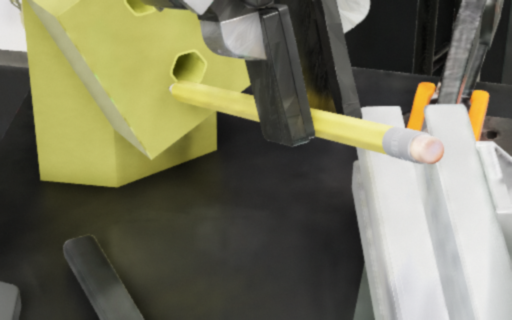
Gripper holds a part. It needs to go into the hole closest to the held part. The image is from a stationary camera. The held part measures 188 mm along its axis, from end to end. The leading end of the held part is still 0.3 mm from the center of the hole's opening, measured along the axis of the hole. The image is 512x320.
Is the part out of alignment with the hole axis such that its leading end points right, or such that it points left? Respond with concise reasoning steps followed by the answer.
Leading end at (169, 87)
50 mm back along its center line: (221, 100)
If it were straight, that would be at (226, 128)
The difference has a component of 4.3 px left
At about 2.9 px/mm, that's 4.3 / 2.9 = 1.5 mm
Its tail end leans asin(1.5 / 50) = 2° that way, so its leading end points right
Answer: right
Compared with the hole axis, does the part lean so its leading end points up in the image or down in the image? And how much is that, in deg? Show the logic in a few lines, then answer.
Leading end at (169, 87)
50 mm back along its center line: (221, 100)
If it were straight, that would be at (226, 128)
The difference has a component of 28.0 px up in the image
At about 2.99 px/mm, that's 28.0 / 2.99 = 9.4 mm
Its tail end leans asin(9.4 / 50) = 11° that way, so its leading end points down in the image
Answer: 11 degrees down
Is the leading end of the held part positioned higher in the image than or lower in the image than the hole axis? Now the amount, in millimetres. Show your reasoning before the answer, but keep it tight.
Leading end at (169, 87), hole at (188, 68)
Gap along the axis ≈ 0.3 mm
Pushed straight in, it lands at (168, 87)
Its miss has a component of 16.4 px down in the image
Scale that way ≈ 2.76 px/mm
Offset = 16.4 / 2.76 = 5.9 mm
Answer: 5.9 mm lower
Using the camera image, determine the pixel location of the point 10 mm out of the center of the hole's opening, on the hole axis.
(199, 75)
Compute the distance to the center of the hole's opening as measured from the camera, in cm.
54.0 cm
